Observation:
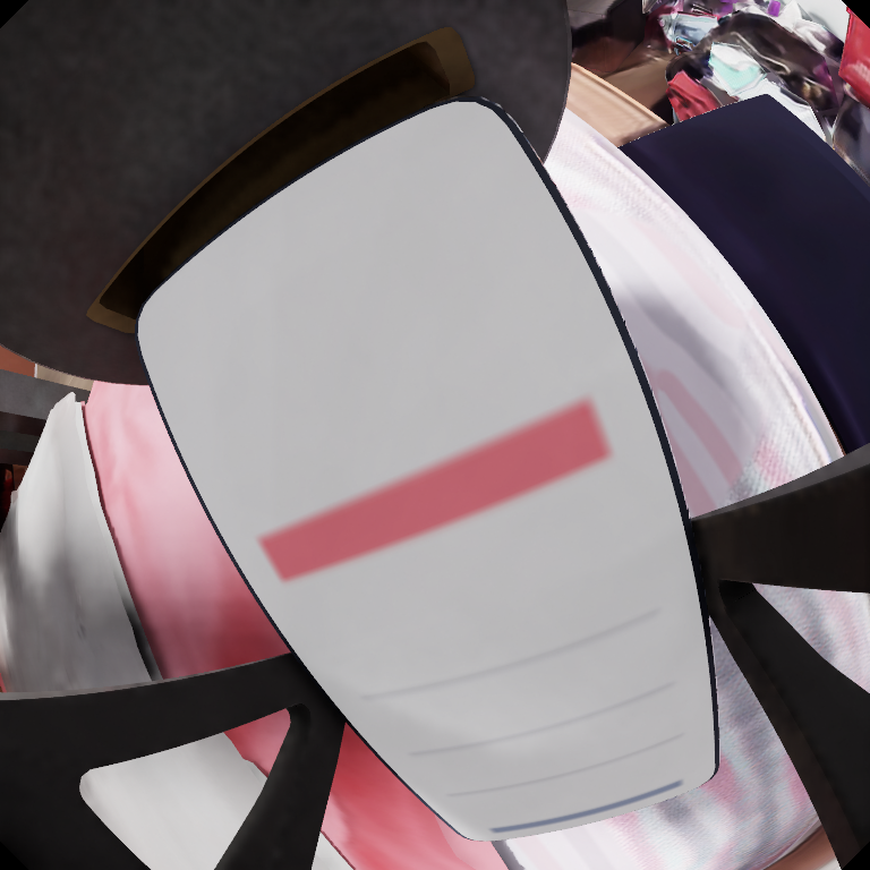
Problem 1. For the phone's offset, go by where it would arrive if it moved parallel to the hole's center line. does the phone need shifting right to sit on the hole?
no
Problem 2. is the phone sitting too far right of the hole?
yes
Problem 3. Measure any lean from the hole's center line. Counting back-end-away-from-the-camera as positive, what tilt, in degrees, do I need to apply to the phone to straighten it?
-20 degrees
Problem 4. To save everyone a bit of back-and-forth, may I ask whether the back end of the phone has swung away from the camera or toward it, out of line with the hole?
Away
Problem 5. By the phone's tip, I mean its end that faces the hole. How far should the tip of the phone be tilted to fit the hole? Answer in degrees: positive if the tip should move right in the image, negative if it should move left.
+7°
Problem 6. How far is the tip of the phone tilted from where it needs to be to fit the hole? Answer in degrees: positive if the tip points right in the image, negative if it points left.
-7°
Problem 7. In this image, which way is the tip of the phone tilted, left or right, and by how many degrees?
Left, 7 degrees
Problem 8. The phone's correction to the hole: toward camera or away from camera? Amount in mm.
Away from camera, 0.9 mm.
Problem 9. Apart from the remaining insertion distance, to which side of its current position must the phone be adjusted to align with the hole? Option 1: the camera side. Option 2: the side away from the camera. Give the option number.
2
